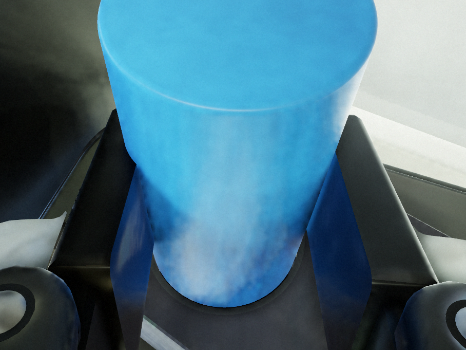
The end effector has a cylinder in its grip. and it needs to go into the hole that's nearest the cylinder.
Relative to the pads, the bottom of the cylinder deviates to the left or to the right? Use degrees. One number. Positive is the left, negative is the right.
-1
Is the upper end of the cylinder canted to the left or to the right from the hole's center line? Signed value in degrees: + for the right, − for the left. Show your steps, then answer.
Bottom at (224, 237)
50 mm back along its center line: (233, 73)
If it were straight, that would be at (229, 76)
The difference has a component of 4.1 px to the right
At about 7.77 px/mm, that's 4.1 / 7.77 = 0.5 mm
Its upper end leans asin(0.5 / 50) = 1° that way, so its bottom points to the left
Answer: 1
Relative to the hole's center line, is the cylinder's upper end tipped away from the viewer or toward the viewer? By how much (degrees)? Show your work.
Bottom at (224, 237)
50 mm back along its center line: (233, 73)
If it were straight, that would be at (229, 76)
The difference has a component of 2.6 px away from the viewer
At about 5.76 px/mm, that's 2.6 / 5.76 = 0.5 mm
Its upper end leans asin(0.5 / 50) = 1° that way, so its bottom points toward the viewer
Answer: away, 1°
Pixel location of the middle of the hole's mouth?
(225, 235)
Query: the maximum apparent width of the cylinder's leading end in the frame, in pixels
143 px
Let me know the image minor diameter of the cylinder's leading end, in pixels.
131 px
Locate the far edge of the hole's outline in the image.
(227, 172)
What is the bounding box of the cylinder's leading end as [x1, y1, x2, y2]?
[153, 177, 296, 308]
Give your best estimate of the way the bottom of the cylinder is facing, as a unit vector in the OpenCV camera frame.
[0.01, 0.53, 0.85]
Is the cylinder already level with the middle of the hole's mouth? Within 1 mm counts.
no
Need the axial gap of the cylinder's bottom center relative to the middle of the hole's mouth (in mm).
3.2 mm
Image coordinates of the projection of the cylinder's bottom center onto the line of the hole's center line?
(225, 229)
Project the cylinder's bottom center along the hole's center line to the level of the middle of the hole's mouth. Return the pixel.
(224, 243)
